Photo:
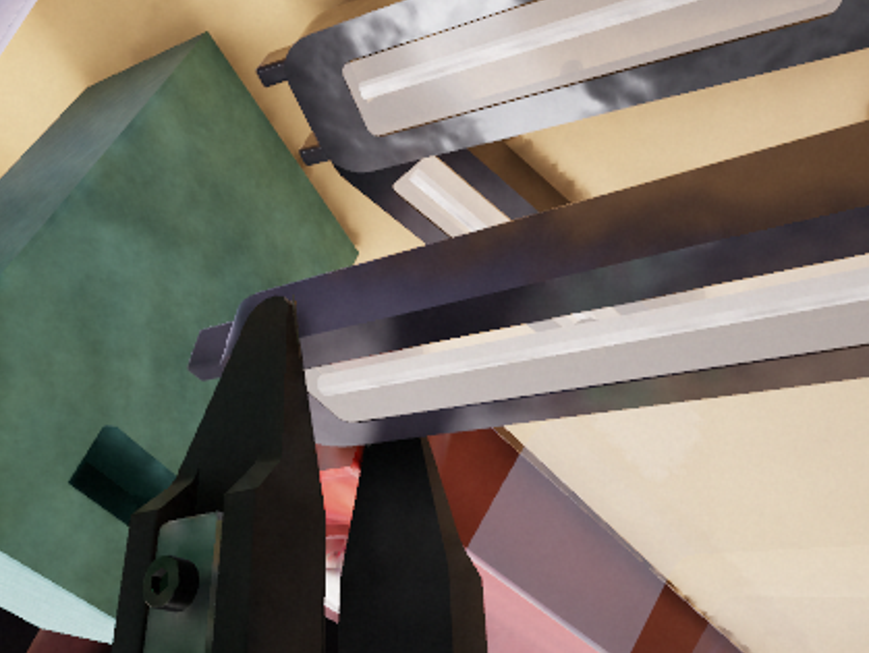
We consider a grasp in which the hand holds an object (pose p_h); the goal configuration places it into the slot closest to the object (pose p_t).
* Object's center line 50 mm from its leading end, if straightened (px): [492, 364]
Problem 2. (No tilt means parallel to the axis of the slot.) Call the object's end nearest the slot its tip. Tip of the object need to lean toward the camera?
No
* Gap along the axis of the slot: 29.6 mm
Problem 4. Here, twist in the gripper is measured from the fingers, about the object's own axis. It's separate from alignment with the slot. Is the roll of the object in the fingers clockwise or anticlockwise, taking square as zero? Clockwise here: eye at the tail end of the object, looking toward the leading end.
Clockwise
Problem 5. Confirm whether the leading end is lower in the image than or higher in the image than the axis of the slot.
Higher
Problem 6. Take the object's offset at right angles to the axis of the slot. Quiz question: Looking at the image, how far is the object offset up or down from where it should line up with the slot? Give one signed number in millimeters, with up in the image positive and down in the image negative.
+20.5 mm
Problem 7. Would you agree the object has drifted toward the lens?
Yes
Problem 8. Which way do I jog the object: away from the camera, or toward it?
away
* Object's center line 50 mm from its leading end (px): [495, 332]
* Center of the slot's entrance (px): [146, 495]
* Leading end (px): [237, 384]
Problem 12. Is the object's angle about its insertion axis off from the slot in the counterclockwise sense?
Yes.
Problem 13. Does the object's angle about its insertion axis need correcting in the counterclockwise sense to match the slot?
No.
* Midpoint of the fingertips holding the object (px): [344, 342]
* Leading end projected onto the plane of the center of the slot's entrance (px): [131, 393]
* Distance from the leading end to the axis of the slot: 20.9 mm
